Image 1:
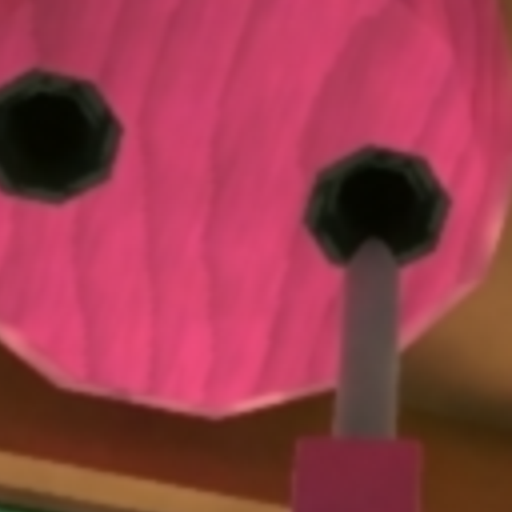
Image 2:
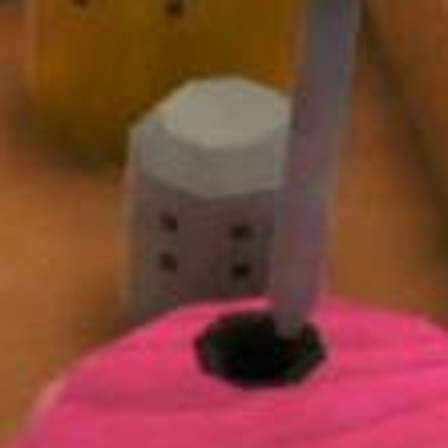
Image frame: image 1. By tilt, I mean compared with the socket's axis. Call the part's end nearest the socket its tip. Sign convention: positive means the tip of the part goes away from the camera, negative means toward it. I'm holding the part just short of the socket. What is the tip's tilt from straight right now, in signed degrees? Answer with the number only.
-2
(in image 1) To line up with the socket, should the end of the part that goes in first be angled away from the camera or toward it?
away
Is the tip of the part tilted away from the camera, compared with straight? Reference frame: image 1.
No
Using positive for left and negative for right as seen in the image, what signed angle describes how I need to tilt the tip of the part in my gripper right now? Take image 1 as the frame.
6°
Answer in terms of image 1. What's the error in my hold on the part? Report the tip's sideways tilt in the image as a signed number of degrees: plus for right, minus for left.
6°
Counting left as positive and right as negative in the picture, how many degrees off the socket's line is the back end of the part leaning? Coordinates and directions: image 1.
6°
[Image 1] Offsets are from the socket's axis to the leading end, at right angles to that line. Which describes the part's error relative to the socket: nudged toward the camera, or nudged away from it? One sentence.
It's nudged away from the camera.
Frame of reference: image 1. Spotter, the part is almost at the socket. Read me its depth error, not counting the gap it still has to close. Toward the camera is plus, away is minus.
-2.3 mm
